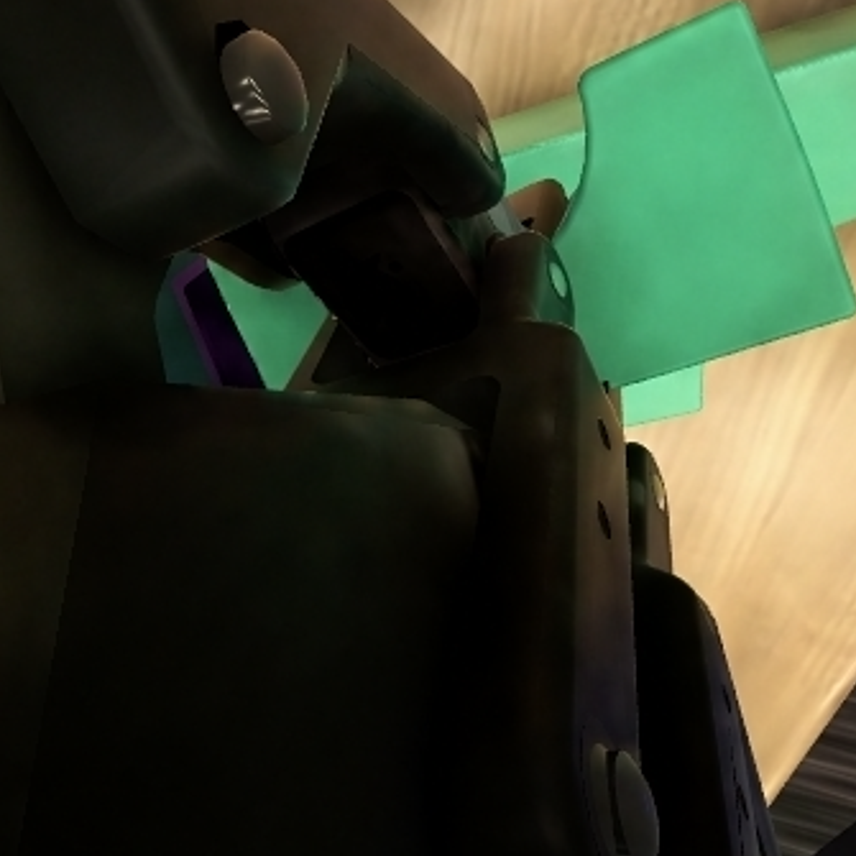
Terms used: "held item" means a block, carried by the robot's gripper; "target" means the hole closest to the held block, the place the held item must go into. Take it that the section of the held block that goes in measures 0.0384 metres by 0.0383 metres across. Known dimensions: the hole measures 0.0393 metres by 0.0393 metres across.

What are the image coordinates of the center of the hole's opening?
(269, 339)
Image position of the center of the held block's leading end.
(296, 333)
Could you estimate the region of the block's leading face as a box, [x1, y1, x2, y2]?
[195, 213, 373, 479]
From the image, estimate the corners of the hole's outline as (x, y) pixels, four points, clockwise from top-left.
(181, 288), (274, 213), (336, 378), (263, 483)
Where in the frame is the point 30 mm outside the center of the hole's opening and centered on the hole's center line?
(413, 314)
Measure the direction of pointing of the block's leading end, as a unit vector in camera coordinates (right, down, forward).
[-0.83, 0.33, 0.45]
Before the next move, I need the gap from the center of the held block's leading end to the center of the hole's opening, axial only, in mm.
13.7
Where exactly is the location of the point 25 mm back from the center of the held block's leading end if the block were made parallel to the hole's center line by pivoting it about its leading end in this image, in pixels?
(433, 308)
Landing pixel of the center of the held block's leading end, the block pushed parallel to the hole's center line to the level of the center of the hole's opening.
(230, 344)
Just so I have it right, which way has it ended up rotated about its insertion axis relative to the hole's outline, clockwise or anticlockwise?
Clockwise
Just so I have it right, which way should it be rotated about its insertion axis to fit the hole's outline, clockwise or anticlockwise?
Anticlockwise
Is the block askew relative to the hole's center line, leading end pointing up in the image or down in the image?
down
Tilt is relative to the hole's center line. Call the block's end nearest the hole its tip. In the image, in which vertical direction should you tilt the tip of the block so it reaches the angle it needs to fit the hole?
Up
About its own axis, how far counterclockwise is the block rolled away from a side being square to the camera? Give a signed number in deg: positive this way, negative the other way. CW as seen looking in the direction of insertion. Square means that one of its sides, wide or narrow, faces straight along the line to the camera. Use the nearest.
+8.3
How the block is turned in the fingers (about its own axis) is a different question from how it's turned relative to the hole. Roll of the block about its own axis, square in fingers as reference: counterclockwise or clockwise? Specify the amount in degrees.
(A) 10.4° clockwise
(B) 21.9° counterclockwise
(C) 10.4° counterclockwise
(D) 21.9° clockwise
A
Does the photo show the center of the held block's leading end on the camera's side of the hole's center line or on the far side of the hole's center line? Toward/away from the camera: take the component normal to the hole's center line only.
camera's side
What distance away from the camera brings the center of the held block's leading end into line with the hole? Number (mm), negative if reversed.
+13.9
